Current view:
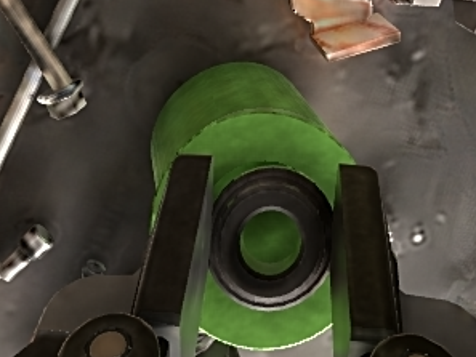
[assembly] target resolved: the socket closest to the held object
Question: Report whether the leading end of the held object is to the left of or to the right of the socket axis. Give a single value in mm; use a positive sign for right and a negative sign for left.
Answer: 1.7
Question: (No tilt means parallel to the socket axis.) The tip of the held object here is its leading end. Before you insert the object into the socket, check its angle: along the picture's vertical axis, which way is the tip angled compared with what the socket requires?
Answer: Down
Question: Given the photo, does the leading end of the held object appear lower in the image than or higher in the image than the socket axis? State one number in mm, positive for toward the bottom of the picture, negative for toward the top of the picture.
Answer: 0.0
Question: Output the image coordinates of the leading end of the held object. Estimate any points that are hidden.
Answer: (270,232)
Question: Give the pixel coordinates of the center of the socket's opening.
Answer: (262,227)
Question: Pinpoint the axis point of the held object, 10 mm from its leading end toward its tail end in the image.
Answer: (270,242)
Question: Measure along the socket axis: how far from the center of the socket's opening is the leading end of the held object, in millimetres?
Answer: Unclear when looking along the axis: probably 0 to 12 mm. A side view would settle it.
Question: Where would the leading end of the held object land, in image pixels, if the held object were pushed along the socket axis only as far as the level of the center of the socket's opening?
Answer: (271,227)
